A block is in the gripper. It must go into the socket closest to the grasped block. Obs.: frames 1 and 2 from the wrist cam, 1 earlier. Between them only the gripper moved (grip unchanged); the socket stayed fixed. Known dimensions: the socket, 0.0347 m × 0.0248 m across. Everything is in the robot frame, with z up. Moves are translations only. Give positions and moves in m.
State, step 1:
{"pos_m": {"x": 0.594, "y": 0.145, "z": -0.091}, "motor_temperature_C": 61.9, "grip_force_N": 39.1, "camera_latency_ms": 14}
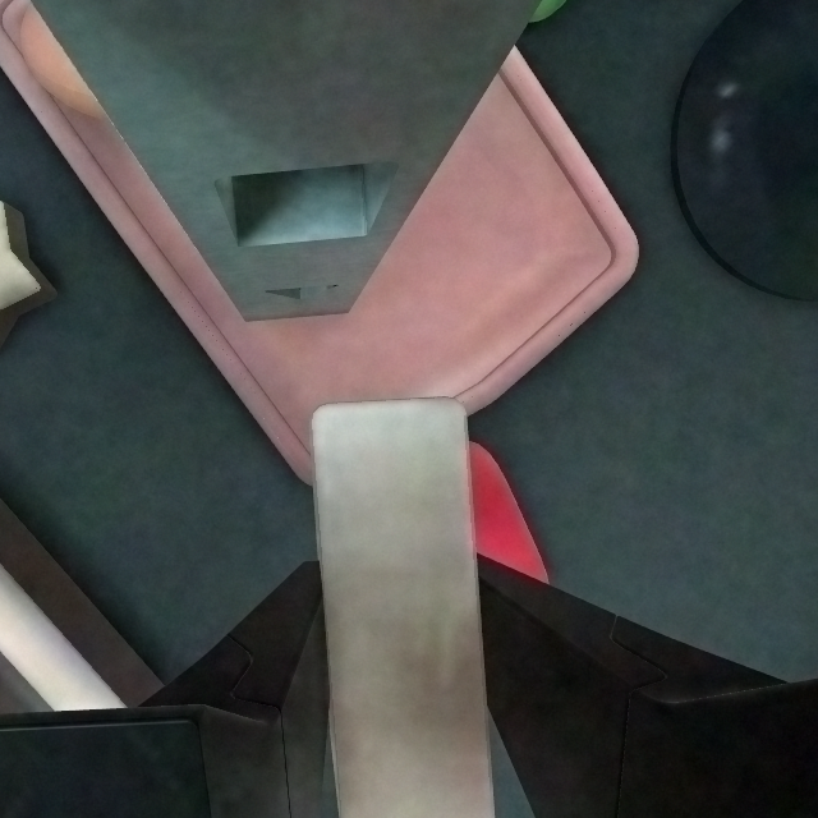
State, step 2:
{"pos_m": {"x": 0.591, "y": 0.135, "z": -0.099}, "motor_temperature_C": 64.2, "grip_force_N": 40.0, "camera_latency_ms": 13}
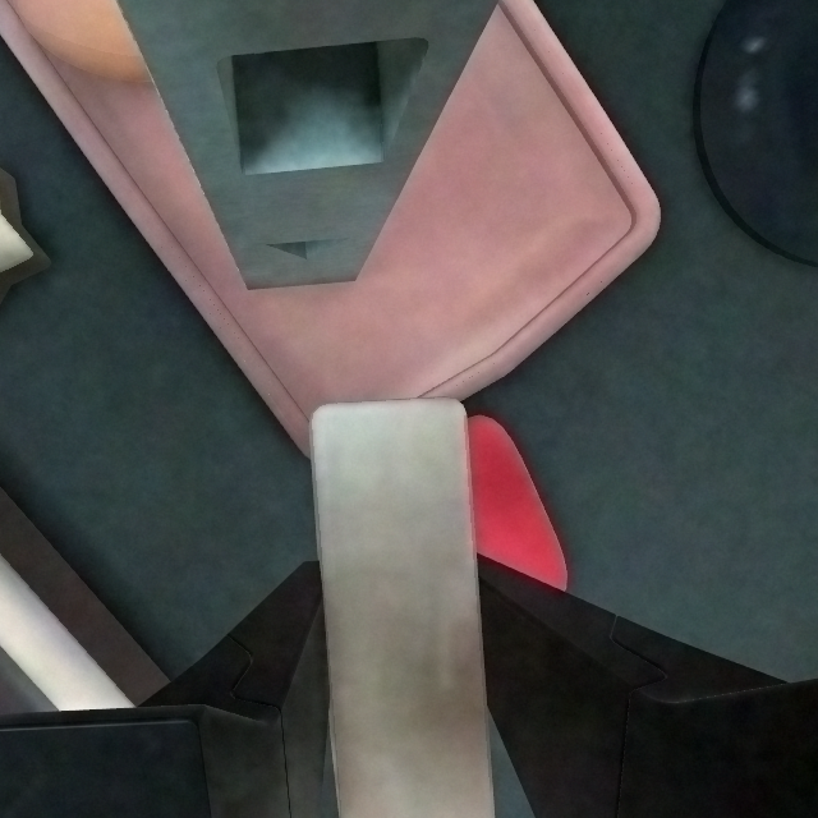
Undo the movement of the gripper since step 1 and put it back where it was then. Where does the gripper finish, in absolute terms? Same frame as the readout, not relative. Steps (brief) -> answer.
Now at {"x": 0.591, "y": 0.135, "z": -0.099}
Move by {"x": 0.003, "y": 0.010, "z": 0.008}
x: 0.591 + 0.003 = 0.594
y: 0.135 + 0.010 = 0.145
z: -0.099 + 0.008 = -0.091
So: {"x": 0.594, "y": 0.145, "z": -0.091}
